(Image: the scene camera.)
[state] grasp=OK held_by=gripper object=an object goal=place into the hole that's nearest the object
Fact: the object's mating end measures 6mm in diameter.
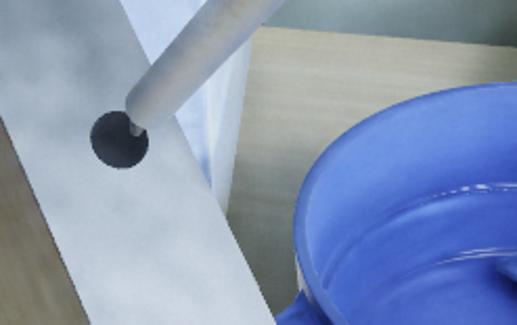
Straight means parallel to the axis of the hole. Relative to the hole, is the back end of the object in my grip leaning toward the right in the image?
Yes
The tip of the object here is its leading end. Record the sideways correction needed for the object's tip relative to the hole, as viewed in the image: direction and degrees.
Right, 3°
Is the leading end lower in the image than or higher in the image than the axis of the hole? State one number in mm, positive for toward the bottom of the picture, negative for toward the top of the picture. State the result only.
-0.1
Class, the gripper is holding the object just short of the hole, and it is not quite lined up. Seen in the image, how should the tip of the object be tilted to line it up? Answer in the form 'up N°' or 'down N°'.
up 2°
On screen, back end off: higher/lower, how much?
Higher, 2°
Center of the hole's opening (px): (119, 139)
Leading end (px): (134, 120)
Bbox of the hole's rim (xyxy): [90, 111, 148, 168]
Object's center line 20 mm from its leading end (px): (185, 65)
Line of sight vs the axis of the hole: 21°
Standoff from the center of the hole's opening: 8.3 mm
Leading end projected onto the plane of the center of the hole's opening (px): (119, 138)
